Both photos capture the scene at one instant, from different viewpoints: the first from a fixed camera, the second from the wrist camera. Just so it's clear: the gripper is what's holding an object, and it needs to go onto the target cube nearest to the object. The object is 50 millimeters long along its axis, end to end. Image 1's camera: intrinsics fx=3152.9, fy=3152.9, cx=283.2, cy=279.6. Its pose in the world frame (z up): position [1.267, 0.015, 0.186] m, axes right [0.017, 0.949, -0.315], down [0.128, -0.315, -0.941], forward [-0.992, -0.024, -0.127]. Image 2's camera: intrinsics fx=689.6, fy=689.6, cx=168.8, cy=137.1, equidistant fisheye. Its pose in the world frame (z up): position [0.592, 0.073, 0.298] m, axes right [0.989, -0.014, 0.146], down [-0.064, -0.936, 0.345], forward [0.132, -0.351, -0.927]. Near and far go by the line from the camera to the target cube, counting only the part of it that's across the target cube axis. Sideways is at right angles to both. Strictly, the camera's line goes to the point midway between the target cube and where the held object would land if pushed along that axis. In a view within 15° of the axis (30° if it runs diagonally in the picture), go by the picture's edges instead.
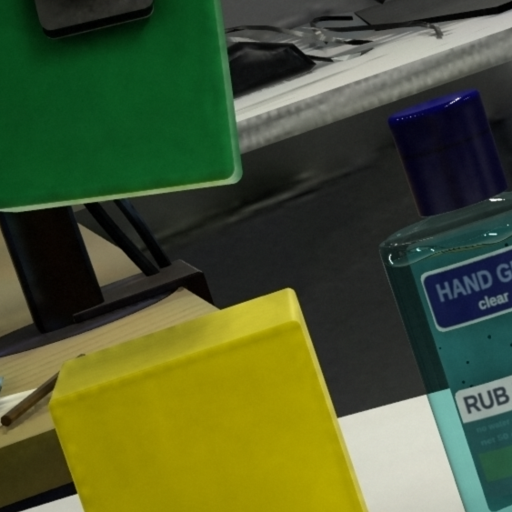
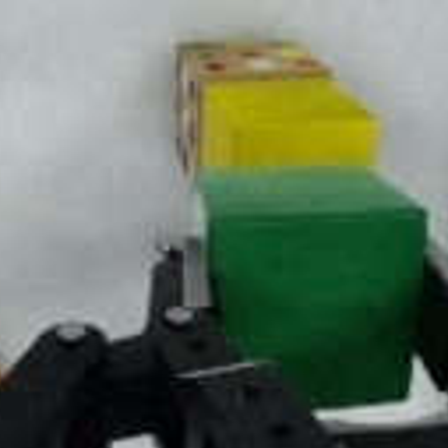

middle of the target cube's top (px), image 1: (174, 341)
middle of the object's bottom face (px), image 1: (117, 197)
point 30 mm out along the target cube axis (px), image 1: (124, 195)
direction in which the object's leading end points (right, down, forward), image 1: [0.13, 0.99, 0.01]
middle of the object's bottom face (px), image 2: (280, 248)
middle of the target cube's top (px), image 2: (304, 194)
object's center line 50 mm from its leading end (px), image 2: (319, 320)
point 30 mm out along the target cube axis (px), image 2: (336, 237)
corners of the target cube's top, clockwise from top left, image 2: (232, 127), (379, 118), (365, 251), (229, 267)
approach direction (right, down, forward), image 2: [-0.15, -0.35, 0.93]
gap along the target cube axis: 28.6 mm
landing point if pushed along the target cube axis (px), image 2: (254, 205)
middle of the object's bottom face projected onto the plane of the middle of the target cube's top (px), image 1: (163, 333)
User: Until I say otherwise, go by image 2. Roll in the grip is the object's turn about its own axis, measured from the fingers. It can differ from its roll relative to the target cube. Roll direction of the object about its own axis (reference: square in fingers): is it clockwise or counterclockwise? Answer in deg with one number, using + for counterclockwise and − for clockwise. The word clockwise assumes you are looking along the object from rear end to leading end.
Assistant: 1
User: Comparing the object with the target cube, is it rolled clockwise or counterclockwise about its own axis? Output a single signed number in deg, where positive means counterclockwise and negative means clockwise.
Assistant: -1
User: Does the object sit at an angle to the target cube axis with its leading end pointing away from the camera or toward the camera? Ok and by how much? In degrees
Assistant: away, 13°
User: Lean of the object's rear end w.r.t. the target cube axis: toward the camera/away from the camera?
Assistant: toward
